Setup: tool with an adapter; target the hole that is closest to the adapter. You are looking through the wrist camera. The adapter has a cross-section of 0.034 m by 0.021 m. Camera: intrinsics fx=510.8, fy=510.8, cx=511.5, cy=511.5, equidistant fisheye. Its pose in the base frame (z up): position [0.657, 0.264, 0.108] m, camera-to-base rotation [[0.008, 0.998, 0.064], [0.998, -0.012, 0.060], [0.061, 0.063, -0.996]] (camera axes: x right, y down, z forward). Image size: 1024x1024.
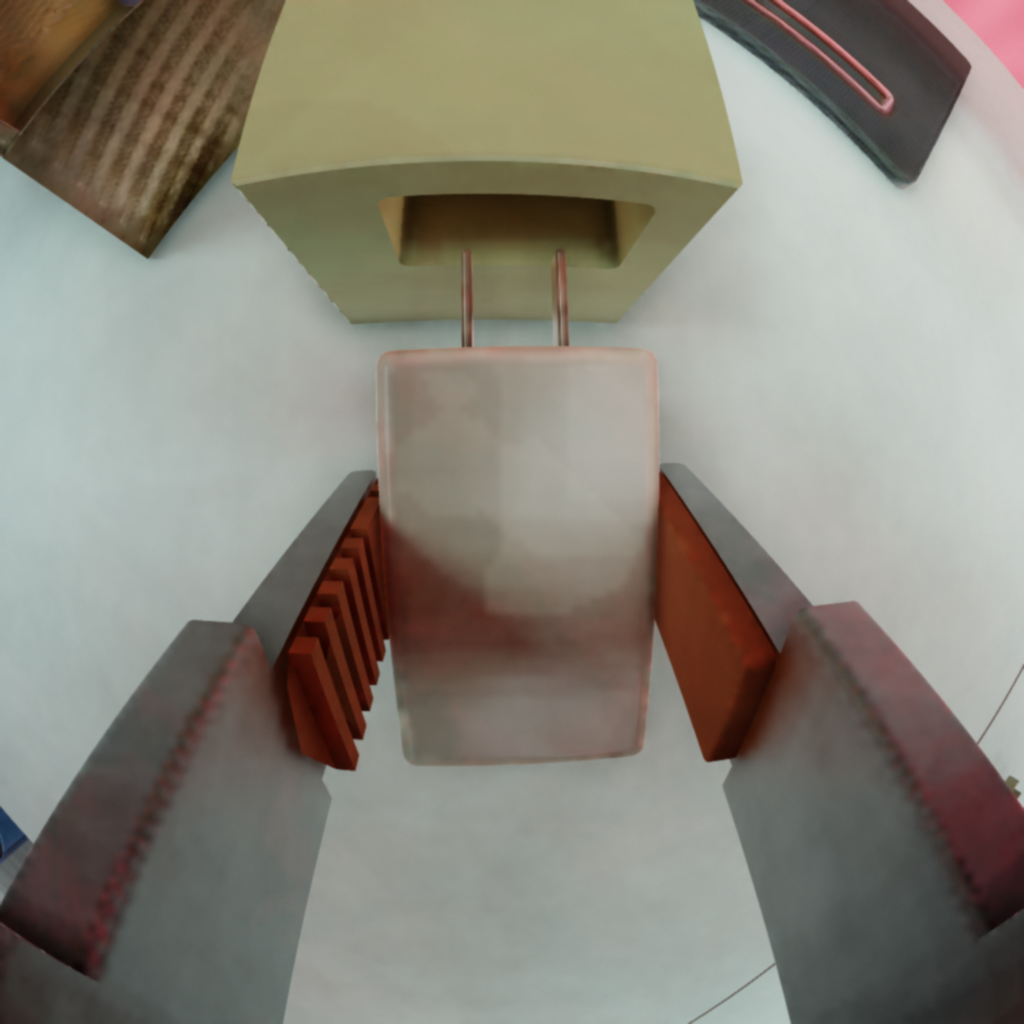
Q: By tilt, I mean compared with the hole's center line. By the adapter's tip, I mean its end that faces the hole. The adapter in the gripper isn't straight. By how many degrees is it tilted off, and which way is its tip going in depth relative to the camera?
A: 4°, tip toward the camera

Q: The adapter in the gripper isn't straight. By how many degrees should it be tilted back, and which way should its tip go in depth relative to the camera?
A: 4°, tip away from the camera

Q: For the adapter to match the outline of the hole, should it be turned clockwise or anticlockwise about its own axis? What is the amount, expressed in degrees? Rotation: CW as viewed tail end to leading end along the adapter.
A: 1° clockwise

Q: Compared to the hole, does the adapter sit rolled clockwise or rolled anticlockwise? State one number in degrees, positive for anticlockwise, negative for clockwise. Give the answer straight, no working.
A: 1

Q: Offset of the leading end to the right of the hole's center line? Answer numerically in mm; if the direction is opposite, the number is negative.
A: 0

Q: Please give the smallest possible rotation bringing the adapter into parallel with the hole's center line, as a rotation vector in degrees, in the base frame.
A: [0, -4, -1]

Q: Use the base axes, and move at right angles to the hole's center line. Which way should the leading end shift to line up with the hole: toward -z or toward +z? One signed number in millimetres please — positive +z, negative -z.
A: 0

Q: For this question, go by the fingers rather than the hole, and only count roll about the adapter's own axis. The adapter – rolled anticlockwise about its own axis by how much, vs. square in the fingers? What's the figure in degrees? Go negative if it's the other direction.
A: -2

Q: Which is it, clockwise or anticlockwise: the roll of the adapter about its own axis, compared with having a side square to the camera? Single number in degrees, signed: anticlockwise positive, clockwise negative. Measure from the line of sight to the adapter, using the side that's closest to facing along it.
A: -3

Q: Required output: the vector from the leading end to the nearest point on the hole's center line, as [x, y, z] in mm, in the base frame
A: [0.0, 0.3, -0.1]

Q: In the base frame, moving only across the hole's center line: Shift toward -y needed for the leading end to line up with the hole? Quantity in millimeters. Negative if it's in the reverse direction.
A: 0

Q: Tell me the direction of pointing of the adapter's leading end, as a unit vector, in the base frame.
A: [-1.00, -0.02, 0.07]

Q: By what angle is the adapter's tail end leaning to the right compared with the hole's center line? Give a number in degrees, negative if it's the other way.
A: 1

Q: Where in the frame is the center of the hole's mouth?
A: (514, 234)

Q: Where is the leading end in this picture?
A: (512, 255)

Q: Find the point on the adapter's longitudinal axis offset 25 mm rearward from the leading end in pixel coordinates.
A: (516, 431)

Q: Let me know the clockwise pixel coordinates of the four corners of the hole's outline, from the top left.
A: (375, 198), (659, 205), (616, 269), (401, 266)

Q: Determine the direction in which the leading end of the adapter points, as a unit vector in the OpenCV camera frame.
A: [-0.02, -0.99, -0.13]

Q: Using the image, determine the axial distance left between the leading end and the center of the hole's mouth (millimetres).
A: 3

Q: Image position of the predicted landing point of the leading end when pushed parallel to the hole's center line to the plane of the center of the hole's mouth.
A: (512, 233)
